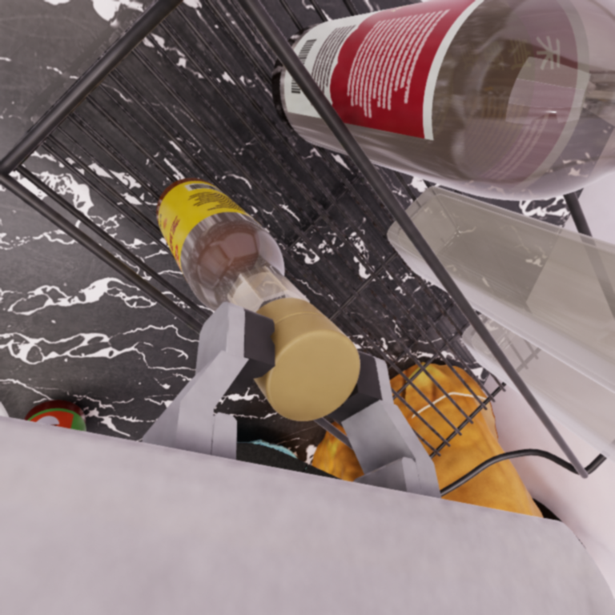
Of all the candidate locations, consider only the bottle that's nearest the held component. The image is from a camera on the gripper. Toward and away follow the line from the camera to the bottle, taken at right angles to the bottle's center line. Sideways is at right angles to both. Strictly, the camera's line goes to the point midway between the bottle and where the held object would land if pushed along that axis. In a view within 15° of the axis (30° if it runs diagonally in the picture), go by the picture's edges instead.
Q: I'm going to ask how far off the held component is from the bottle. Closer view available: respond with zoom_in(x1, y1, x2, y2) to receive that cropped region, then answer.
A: zoom_in(190, 250, 340, 400)
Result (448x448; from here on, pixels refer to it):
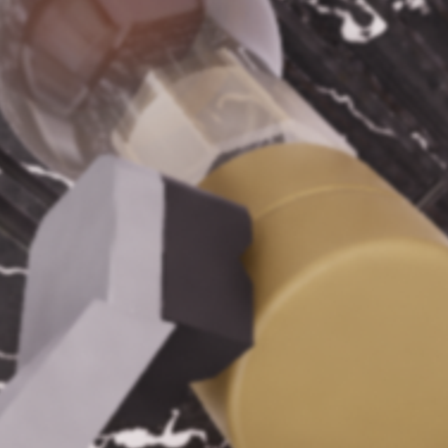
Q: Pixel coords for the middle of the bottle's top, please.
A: (269, 221)
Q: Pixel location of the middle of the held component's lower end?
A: (278, 266)
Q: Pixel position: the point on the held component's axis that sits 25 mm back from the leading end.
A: (370, 376)
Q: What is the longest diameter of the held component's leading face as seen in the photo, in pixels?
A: 271 px
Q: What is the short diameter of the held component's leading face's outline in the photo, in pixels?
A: 226 px
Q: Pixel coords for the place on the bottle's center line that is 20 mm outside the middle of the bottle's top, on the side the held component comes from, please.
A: (340, 310)
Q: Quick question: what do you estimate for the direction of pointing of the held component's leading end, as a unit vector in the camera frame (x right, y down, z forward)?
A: [-0.39, -0.36, 0.85]
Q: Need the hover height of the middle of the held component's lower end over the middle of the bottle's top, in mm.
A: 2.8 mm
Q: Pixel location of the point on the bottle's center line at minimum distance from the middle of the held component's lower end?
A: (278, 232)
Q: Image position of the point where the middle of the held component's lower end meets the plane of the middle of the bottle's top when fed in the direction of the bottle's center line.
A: (269, 254)
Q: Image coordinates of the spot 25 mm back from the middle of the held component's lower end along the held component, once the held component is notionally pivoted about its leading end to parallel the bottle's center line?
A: (371, 388)
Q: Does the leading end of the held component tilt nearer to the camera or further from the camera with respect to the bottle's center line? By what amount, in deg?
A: Further, 3°
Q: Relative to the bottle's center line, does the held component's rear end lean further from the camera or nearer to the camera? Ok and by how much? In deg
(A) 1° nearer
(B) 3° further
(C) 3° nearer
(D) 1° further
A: C
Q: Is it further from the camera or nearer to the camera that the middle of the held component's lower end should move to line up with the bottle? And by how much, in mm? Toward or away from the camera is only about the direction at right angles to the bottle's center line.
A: Nearer, 3.6 mm
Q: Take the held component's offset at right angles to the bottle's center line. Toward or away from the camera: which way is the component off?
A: Away from the camera
